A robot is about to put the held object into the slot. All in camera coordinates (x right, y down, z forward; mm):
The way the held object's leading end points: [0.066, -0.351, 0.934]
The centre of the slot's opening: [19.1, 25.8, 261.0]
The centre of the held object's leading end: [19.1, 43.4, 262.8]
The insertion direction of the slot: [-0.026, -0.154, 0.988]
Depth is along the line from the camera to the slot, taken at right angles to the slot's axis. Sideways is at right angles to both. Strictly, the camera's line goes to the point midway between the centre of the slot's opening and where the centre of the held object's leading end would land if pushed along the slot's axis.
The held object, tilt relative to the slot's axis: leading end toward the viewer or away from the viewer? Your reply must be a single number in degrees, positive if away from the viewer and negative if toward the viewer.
-9

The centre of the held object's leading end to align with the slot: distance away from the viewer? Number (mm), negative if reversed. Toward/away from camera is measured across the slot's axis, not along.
-16.7

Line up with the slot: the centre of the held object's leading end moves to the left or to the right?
Right

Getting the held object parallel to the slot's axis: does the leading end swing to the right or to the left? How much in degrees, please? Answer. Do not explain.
Left, 9°
